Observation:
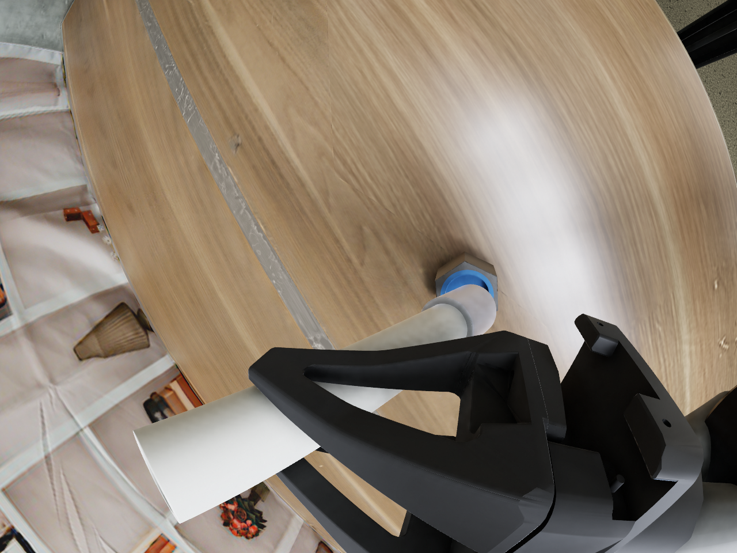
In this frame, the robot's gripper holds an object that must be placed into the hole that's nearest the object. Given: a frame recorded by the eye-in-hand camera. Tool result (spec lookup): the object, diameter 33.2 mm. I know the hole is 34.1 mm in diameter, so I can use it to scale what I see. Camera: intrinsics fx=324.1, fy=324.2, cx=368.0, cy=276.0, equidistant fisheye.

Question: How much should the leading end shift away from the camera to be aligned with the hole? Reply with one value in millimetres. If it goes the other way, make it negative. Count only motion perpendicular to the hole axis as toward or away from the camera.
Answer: 4

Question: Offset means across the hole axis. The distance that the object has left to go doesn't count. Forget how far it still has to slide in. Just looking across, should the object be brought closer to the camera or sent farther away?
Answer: farther away

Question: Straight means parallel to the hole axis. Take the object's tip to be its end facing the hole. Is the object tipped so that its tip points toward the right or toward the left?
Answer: Its tip points toward the right.

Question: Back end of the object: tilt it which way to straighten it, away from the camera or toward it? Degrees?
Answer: Away from the camera, 9°

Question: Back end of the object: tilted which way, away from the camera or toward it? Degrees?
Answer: Toward the camera, 9°
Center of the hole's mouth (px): (467, 295)
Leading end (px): (472, 309)
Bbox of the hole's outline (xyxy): [445, 274, 489, 316]
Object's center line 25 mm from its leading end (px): (457, 319)
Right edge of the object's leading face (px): (497, 310)
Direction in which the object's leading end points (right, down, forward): [0.63, -0.15, 0.76]
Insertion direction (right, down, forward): [0.28, -0.29, 0.92]
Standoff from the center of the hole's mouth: 36 mm
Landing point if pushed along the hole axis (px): (471, 290)
